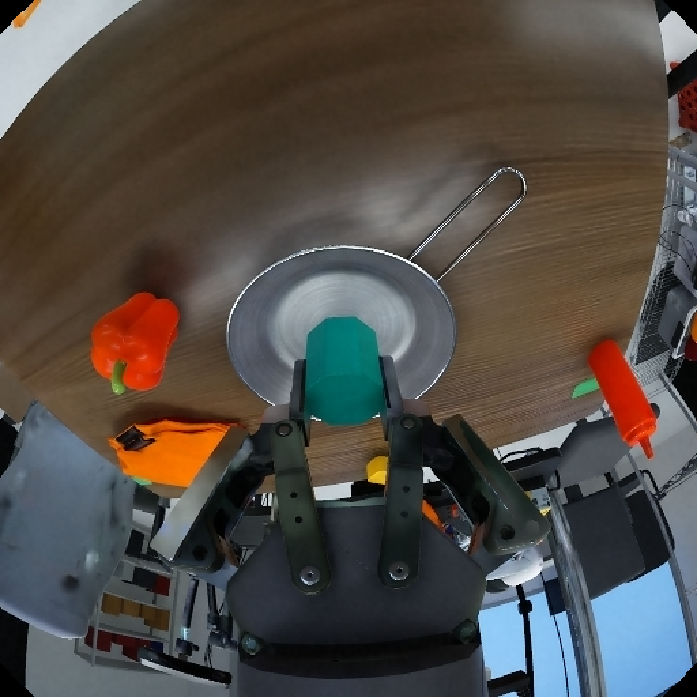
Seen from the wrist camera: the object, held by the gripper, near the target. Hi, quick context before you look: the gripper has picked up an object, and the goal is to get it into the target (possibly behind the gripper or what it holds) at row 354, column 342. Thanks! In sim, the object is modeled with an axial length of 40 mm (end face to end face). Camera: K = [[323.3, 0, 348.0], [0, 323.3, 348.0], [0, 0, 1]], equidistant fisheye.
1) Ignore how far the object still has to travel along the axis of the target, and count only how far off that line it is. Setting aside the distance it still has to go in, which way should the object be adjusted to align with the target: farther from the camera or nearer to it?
Farther
